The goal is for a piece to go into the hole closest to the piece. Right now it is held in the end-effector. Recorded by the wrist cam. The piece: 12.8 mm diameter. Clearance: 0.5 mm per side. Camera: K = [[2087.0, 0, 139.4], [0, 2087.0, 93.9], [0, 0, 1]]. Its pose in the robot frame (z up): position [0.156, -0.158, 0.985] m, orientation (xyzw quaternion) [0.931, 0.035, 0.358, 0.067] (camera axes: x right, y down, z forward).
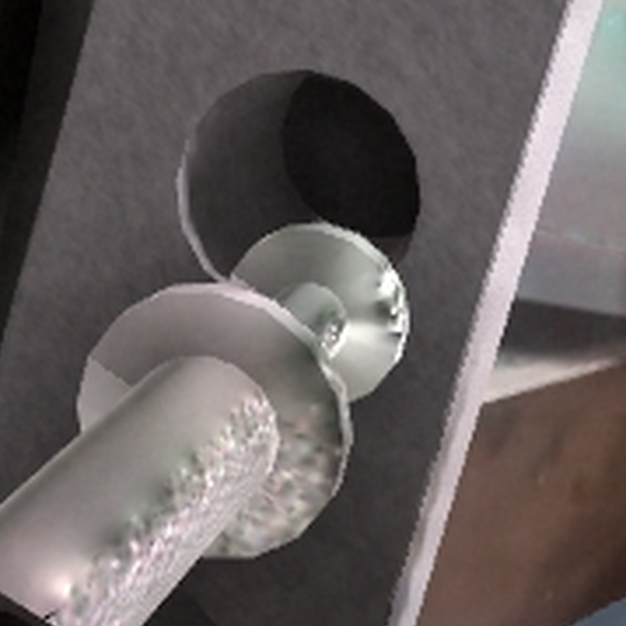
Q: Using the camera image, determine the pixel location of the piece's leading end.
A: (319, 311)
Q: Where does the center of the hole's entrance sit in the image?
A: (297, 193)
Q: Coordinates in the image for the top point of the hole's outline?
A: (297, 68)
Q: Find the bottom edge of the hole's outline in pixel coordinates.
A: (296, 316)
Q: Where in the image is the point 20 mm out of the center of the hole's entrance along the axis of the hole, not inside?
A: (222, 241)
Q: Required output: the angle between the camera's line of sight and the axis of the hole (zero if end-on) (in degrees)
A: 12.2 degrees
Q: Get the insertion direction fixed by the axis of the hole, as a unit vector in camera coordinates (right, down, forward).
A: [0.25, -0.07, 0.97]
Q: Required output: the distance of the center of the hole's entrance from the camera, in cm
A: 11.9 cm
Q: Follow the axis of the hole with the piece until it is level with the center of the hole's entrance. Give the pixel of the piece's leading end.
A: (334, 296)
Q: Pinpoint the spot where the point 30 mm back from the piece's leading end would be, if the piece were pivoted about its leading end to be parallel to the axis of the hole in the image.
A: (194, 436)
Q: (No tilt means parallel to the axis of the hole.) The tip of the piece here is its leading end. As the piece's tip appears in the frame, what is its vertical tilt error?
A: Tip tilted up
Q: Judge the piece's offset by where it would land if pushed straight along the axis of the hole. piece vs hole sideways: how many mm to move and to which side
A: 2 mm, left
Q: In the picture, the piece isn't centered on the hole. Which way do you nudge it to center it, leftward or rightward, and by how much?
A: Leftward, 2 mm
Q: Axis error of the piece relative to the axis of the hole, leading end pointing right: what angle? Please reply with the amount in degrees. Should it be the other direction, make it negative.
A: 6.4
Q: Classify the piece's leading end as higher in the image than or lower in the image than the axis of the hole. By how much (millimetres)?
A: lower, 6 mm
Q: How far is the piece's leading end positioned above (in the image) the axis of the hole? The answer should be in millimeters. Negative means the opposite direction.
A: -6
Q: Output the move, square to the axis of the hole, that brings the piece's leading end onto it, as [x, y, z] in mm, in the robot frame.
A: [-1.6, 5.5, -2.3]
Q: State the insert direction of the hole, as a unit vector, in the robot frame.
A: [0.83, 0.00, -0.55]
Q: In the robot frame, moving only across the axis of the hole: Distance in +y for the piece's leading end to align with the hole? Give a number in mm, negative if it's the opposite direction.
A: 6
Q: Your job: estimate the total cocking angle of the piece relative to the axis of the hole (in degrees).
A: 9.5 degrees
